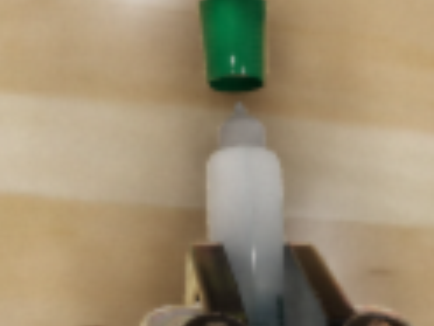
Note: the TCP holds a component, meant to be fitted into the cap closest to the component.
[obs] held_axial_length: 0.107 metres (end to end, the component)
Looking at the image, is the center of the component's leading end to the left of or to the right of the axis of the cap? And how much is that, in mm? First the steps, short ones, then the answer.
Leading end at [238, 102], cap at [236, 84]
Gap along the axis ≈ 5.7 mm
Pushed straight in, it lands at [238, 81]
Its miss has a component of 2.0 px to the right
Scale that way ≈ 4.0 px/mm
Offset = 2.0 / 4.0 = 0.5 mm
Answer: 0.5 mm right
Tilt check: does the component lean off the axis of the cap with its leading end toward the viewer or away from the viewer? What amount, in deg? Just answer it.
11 degrees away
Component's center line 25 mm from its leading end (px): [244, 198]
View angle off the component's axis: 62 degrees
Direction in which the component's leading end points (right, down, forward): [0.01, -0.96, 0.29]
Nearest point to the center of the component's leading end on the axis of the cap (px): [236, 105]
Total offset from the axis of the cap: 2.4 mm
